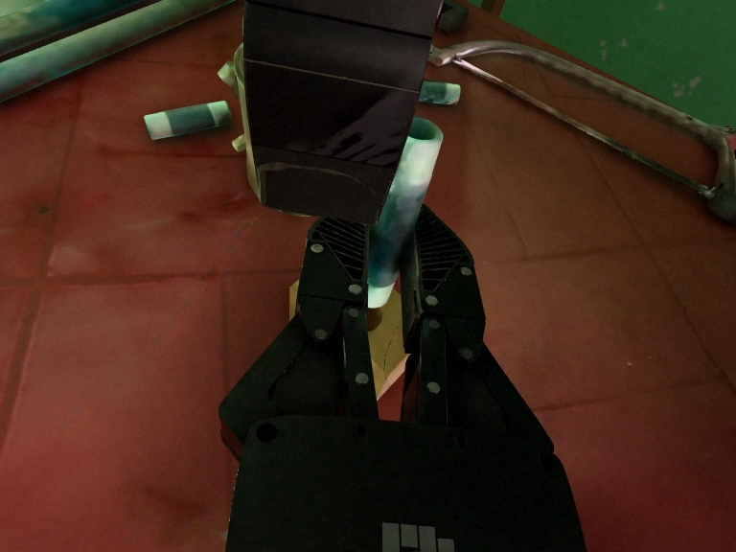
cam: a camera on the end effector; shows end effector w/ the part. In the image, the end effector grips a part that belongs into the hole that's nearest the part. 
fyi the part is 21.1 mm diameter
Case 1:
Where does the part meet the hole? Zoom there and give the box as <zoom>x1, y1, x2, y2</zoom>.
<zoom>230, 190, 480, 440</zoom>
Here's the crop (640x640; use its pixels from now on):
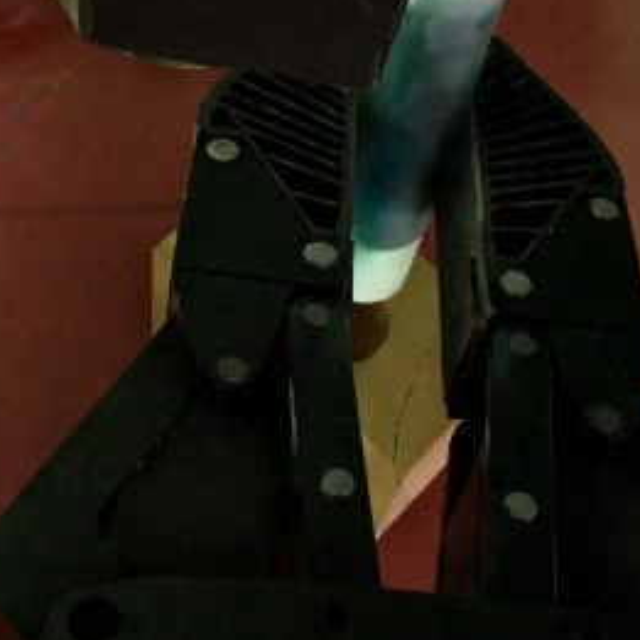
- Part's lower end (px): (357, 265)
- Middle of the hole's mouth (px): (340, 318)
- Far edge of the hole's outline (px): (353, 278)
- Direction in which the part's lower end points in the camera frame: [-0.18, 0.68, 0.71]
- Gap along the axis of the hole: 33.7 mm
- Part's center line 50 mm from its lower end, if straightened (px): (405, 108)
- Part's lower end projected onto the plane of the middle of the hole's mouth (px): (333, 342)

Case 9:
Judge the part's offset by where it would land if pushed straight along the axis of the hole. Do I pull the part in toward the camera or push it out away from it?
Push it out away from the camera, 6.4 mm.

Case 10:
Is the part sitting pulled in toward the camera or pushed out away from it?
Pulled in toward the camera, 6.4 mm.

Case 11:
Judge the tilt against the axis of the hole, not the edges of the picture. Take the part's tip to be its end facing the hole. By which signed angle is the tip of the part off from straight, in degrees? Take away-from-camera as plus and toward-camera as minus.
-10°

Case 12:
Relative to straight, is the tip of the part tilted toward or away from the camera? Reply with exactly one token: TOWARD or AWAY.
TOWARD
